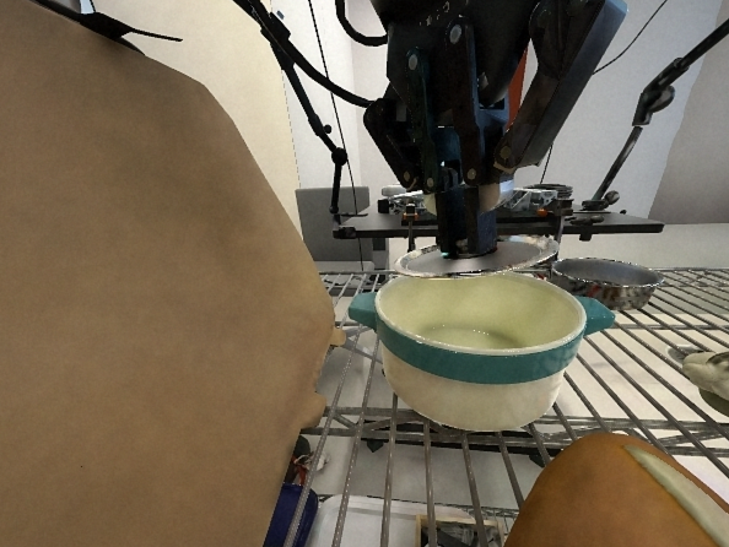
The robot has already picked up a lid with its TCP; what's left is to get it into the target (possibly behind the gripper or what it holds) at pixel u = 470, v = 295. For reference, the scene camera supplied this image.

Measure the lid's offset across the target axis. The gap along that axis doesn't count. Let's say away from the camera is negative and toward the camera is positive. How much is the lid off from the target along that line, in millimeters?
-9.2 mm
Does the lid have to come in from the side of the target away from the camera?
Yes
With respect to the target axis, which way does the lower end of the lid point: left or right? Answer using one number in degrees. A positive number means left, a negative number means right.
-9
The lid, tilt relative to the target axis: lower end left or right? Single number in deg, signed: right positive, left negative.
+9
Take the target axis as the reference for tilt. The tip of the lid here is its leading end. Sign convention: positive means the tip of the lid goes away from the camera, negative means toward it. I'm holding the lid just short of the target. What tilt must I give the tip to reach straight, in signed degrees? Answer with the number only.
2
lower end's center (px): [468, 258]
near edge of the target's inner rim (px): [466, 347]
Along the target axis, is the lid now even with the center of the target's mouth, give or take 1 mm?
no
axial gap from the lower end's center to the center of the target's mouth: 22.4 mm
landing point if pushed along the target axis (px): [465, 290]
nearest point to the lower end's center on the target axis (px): [473, 262]
